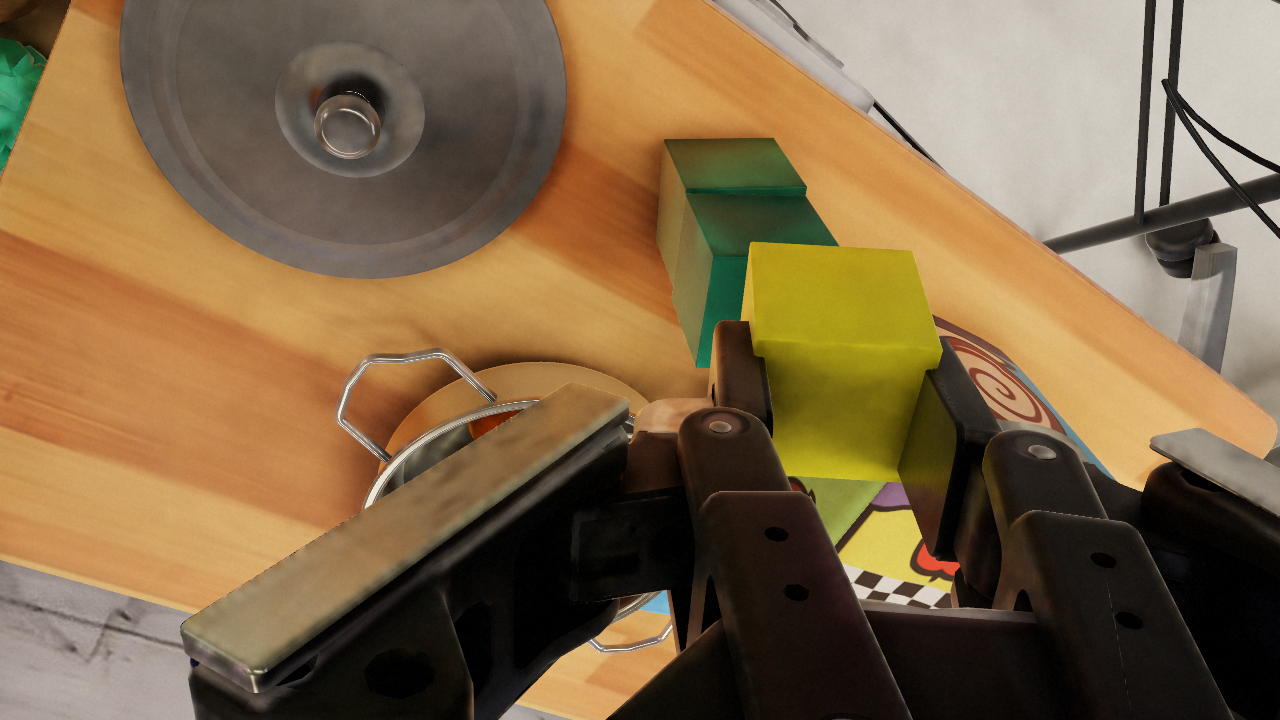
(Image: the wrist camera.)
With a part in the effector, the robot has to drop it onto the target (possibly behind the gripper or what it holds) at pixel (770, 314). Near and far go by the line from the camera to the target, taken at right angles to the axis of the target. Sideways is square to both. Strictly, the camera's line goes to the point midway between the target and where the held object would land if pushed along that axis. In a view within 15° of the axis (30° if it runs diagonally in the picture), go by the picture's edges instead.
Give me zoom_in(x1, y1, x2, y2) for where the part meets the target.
zoom_in(490, 20, 1040, 570)
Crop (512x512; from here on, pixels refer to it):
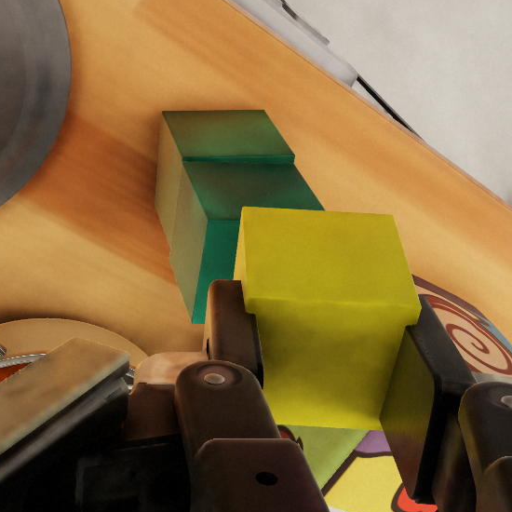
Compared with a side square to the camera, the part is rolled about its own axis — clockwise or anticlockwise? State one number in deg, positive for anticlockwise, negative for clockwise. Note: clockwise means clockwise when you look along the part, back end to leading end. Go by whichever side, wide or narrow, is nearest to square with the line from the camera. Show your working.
Across its leading end, its midline runs from (234,268) to (378,276)
Square to the camera, that would run from (235,283) to (379,261)
So it's rolled about 15° clockwise
=> -15
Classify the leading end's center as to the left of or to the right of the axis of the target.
right
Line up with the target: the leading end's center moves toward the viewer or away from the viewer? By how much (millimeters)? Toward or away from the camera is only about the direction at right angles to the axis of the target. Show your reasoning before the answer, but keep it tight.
Leading end at (306,272), target at (260,274)
Gap along the axis ≈ 24.8 mm
Pushed straight on, it lands at (271,212)
Its miss has a component of 49.3 px toward the viewer
Scale that way ≈ 3.56 px/mm
Offset = 49.3 / 3.56 = 13.8 mm
=> away, 13.8 mm
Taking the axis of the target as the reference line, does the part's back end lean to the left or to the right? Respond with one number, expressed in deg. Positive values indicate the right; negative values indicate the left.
-12
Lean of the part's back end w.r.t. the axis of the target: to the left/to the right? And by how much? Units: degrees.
left, 12°
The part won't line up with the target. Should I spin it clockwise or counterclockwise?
Spin it 4° clockwise.
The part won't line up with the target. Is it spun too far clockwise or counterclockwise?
It's spun 4° too far counterclockwise.
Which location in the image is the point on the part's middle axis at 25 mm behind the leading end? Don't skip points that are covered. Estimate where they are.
(318,355)
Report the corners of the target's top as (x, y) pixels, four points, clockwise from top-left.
(208,218), (334,219), (307,323), (190,325)
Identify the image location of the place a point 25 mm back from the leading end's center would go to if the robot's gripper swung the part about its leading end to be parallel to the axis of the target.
(349,348)
